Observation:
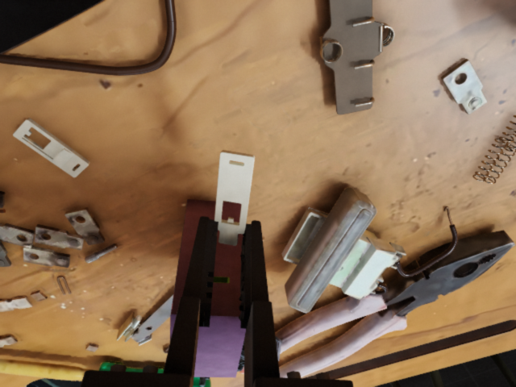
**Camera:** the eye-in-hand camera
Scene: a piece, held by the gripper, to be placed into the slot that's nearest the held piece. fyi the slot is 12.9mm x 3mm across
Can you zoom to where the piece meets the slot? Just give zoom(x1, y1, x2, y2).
zoom(120, 150, 310, 340)
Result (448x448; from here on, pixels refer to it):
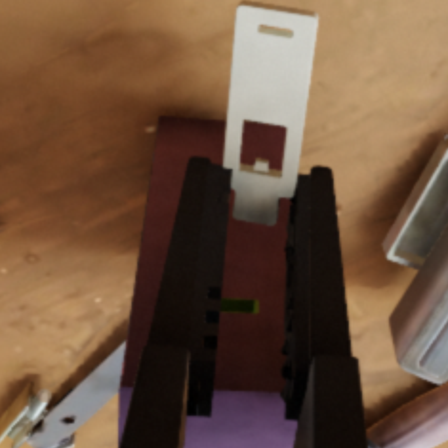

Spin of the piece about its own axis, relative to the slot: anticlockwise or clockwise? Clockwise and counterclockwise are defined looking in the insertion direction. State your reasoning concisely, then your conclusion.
Across its leading end, its midline runs from (232, 215) to (277, 222)
Matched to the slot, that would run from (232, 217) to (277, 220)
So it's rolled about 11° clockwise
Answer: Clockwise

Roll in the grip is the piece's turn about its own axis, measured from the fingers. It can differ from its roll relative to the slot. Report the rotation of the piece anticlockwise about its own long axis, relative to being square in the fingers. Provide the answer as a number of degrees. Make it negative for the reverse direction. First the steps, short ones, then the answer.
Across its leading end, its midline runs from (232, 215) to (277, 222)
Square in the fingers, that would run from (232, 217) to (277, 220)
So it's rolled about 9° clockwise
Answer: -9

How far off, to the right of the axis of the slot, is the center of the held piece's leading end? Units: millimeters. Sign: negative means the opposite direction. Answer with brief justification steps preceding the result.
Leading end at (255, 218), slot at (220, 304)
Gap along the axis ≈ 22.6 mm
Pushed straight in, it lands at (242, 305)
Its miss has a component of 22.9 px to the right
Scale that way ≈ 5.42 px/mm
Offset = 22.9 / 5.42 = 4.2 mm
Answer: 4.2

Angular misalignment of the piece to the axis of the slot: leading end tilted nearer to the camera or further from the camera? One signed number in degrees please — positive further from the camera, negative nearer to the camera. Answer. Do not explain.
-8

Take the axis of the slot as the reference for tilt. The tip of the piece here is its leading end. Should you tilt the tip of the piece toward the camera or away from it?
away

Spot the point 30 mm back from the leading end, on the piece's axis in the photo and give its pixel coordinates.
(272, 62)

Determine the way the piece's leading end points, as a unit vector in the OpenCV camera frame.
[-0.13, 0.87, 0.47]

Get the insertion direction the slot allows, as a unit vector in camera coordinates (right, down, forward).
[-0.15, 0.79, 0.59]

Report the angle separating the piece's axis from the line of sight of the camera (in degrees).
54°

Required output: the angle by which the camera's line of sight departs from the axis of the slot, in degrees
40°

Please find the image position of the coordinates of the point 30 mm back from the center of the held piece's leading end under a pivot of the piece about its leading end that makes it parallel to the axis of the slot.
(274, 76)

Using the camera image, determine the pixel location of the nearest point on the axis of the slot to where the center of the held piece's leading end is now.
(230, 217)

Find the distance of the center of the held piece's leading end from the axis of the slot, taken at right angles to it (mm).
4.2 mm
